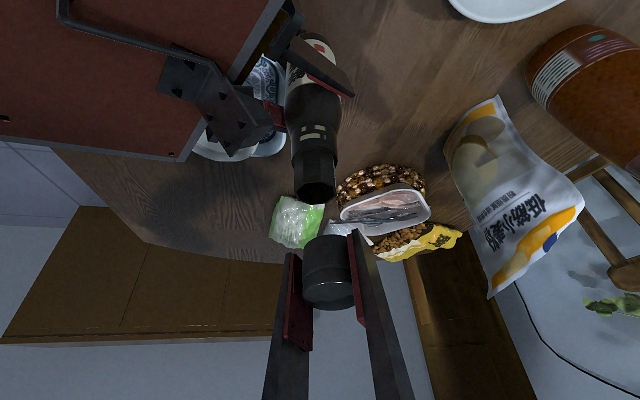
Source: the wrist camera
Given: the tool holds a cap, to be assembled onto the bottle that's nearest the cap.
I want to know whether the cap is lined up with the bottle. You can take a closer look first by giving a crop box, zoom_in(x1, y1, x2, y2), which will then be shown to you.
zoom_in(200, 160, 390, 350)
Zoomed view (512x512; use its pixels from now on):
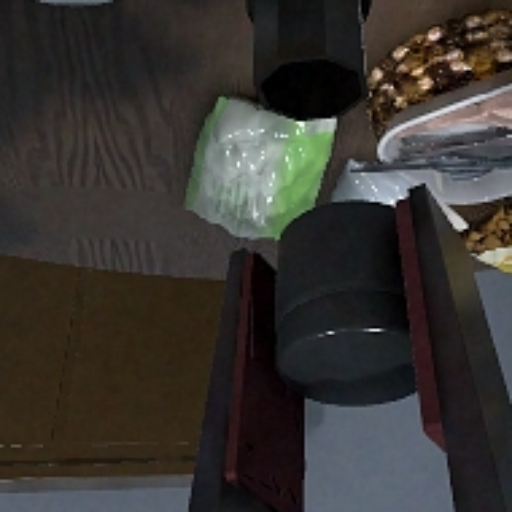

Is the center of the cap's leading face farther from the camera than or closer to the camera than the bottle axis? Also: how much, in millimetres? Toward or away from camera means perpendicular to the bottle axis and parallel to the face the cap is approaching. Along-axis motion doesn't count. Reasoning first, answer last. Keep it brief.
Leading end at (352, 248), bottle at (312, 90)
Gap along the axis ≈ 30.6 mm
Pushed straight on, it lands at (343, 124)
Its miss has a component of 34.7 px farther from the camera
Scale that way ≈ 2.41 px/mm
Offset = 34.7 / 2.41 = 14.4 mm
Final answer: Farther, 14.4 mm

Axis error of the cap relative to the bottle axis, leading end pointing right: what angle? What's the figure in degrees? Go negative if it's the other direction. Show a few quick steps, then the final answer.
Leading end at (352, 248)
20 mm back along its center line: (357, 337)
If it were straight, that would be at (358, 347)
The difference has a component of 0.9 px left
At about 5.27 px/mm, that's 0.9 / 5.27 = 0.2 mm
Its tail end leans asin(0.2 / 20) = 1° that way, so its leading end points right
Final answer: 1

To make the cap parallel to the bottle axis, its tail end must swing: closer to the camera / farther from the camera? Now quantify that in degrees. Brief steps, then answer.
If it were straight, the cap would be seen about 69° from end-on
It's seen about 54° from end-on
Its tail end leans 69 - 54 = 15° closer to the camera, so its leading end points farther from the camera
Final answer: Farther, 15 degrees

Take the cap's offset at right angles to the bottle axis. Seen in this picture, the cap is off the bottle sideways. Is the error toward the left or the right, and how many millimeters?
Toward the right, 6.8 mm

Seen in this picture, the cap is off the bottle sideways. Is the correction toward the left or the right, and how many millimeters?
Toward the left, 6.8 mm

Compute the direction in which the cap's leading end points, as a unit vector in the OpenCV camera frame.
[-0.02, -0.67, 0.74]

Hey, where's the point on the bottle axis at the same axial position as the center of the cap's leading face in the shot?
(316, 222)
